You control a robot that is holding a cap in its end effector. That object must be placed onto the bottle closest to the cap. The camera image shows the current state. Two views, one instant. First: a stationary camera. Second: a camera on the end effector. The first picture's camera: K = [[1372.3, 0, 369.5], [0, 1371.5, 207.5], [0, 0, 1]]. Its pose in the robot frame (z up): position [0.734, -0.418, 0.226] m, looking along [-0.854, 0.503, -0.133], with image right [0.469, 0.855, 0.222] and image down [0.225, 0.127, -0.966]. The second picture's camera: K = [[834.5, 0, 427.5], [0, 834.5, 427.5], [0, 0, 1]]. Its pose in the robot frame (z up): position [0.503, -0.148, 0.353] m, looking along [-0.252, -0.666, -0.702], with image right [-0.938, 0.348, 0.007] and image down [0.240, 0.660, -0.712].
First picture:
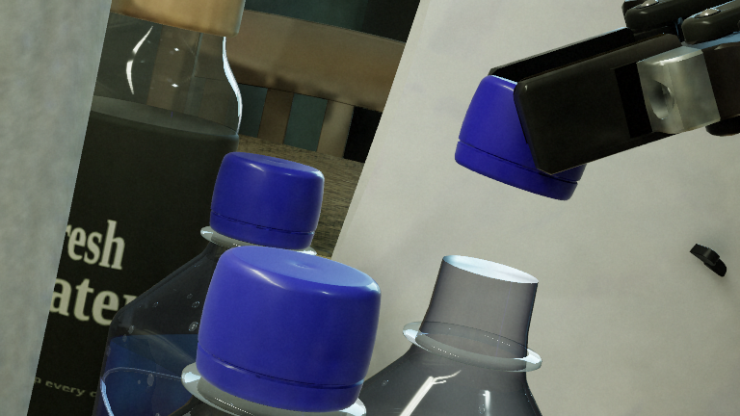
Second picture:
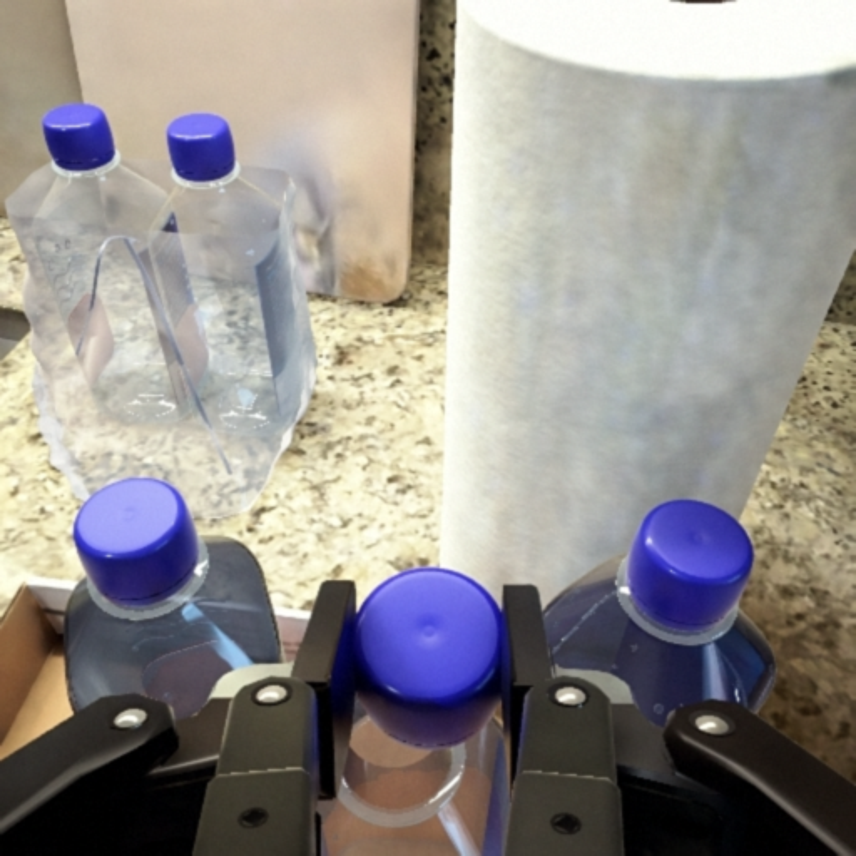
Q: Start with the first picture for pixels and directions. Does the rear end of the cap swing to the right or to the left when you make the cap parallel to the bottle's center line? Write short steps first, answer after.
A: Lower end at [511, 180]
10 mm back along its center line: [525, 140]
If it were straight, that would be at [521, 139]
The difference has a component of 4.4 px to the right
At about 4.28 px/mm, that's 4.4 / 4.28 = 1.0 mm
Its rear end leans asin(1.0 / 10) = 6° that way, so its lower end points to the left
Answer: left

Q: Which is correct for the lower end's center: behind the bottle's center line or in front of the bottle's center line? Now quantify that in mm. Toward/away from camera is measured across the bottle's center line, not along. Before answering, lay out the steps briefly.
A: The first picture: lower end at [511, 180], bottle at [490, 268]
The second picture: lower end at [430, 679], bottle at [394, 717]
Let g be the gap along the axis, d the offset away from the first picture's camera, and s the offset to the right in the first picture
s ≈ -0.2 mm
In the first picture it looks 21.4 mm out along the axis: 0.99 g + 0.16 d = 21.4
In the second picture it looks 7.7 mm across the axis (right is positive): 0.94 d - 0.34 s = 7.7
Solving: g = 20.3 mm, d = 8.1 mm
Answer: behind, 8.1 mm

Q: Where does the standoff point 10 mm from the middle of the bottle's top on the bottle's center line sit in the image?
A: [500, 227]

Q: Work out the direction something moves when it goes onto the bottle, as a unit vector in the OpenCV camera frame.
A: [-0.22, 0.97, 0.13]

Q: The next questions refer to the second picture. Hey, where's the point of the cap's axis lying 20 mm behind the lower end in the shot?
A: [429, 635]

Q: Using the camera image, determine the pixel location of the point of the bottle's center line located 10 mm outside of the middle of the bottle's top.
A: [393, 695]

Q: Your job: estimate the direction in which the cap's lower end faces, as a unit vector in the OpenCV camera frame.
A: [0.02, 0.64, 0.77]

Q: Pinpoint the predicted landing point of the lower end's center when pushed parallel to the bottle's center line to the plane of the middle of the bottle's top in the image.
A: [429, 725]

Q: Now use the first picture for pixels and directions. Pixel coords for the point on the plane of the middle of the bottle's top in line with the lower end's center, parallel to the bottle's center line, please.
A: [491, 263]
